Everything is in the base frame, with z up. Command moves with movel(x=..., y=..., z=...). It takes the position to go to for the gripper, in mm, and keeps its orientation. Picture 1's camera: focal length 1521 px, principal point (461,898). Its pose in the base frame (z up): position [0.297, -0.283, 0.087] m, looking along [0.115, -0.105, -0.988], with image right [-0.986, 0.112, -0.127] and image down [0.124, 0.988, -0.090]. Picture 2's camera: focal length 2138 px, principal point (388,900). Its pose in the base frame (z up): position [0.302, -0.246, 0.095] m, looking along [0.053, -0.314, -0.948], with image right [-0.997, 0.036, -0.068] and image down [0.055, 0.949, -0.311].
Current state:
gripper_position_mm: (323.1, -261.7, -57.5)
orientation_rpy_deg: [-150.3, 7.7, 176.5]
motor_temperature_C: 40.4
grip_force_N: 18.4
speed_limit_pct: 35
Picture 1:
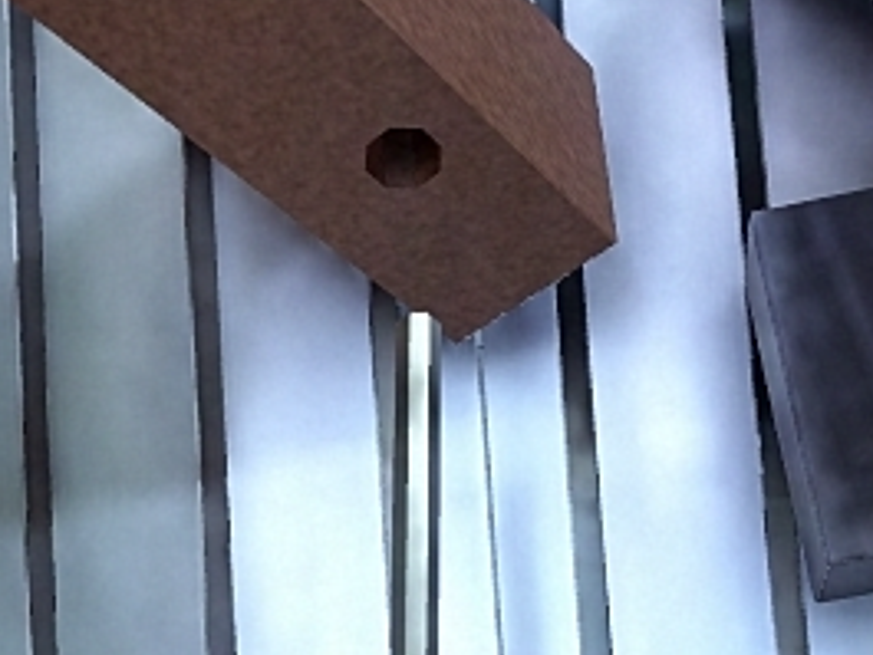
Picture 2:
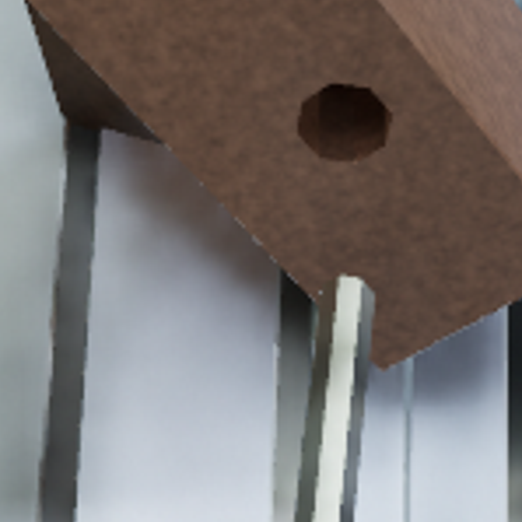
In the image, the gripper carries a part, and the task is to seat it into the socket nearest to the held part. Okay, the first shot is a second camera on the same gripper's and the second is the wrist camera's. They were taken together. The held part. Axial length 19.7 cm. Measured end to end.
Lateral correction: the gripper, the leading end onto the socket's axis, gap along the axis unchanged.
movel(x=323.2, y=-261.6, z=-57.9)
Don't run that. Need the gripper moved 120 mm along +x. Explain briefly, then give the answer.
Now at (323.1, -261.7, -57.5)
Move by (120.0, 0.0, 0.0)
x: 323.1 + 120.0 = 443.1
y: -261.7 + 0.0 = -261.7
z: -57.5 + 0.0 = -57.5
Answer: movel(x=443.1, y=-261.7, z=-57.5)
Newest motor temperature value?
40.4 C
